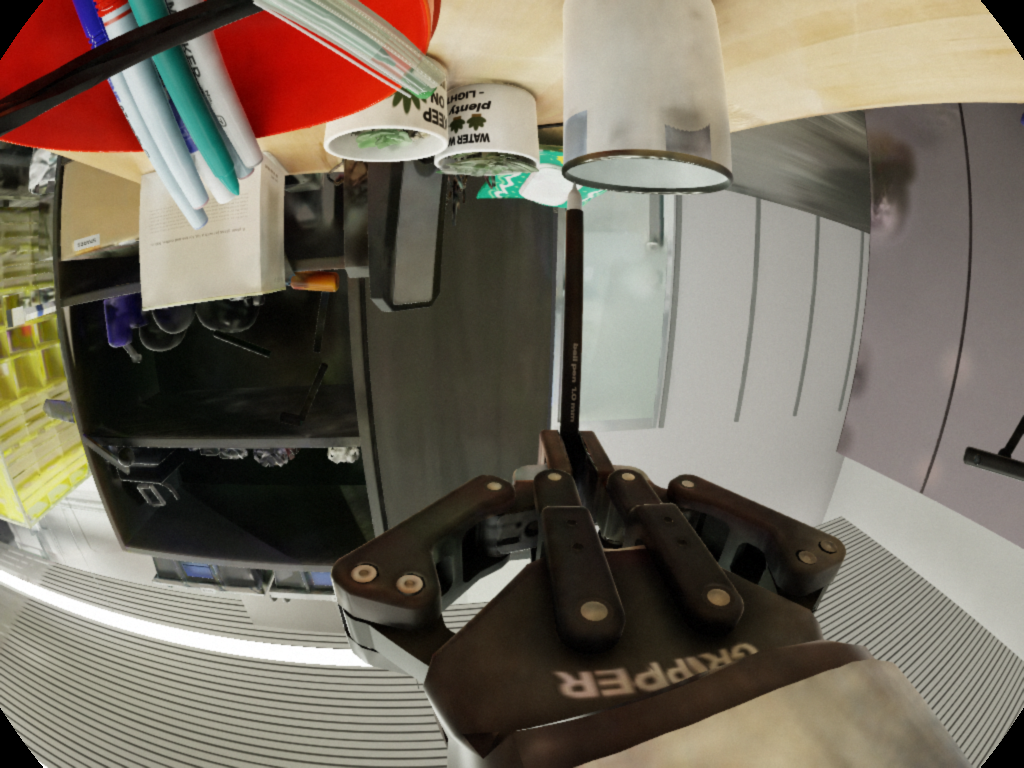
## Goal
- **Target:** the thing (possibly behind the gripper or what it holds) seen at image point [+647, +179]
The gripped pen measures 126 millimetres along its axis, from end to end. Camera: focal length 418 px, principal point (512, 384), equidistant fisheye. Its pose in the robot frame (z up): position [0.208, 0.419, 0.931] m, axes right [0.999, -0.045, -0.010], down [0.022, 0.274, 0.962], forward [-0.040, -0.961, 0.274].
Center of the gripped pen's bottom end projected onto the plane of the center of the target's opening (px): (574, 175)
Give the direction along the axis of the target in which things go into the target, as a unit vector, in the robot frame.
[0.00, 0.00, -1.00]
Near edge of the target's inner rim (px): (655, 158)
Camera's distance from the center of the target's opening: 18.9 cm
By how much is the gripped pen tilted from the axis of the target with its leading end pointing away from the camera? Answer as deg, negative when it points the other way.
16
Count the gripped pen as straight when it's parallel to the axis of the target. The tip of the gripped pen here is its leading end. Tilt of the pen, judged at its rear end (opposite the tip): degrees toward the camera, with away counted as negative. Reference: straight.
16°
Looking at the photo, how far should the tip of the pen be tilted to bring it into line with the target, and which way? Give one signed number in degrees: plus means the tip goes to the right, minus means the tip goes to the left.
2°
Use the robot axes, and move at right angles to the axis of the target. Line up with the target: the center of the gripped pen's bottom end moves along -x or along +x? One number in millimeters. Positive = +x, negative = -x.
31.2
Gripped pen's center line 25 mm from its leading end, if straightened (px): (574, 237)
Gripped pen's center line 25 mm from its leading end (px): (574, 234)
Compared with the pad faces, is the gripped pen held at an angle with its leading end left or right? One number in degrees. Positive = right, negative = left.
0
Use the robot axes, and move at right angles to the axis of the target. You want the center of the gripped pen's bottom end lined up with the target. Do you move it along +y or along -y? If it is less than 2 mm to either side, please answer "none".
+y
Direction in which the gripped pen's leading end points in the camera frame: [0.04, -1.00, 0.01]
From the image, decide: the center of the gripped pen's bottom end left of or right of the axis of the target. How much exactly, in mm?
31.4 mm left
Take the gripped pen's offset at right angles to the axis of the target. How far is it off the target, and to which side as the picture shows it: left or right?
31.4 mm to the left
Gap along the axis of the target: 2.7 mm
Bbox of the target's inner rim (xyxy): [566, 157, 728, 194]
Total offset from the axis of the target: 31.5 mm
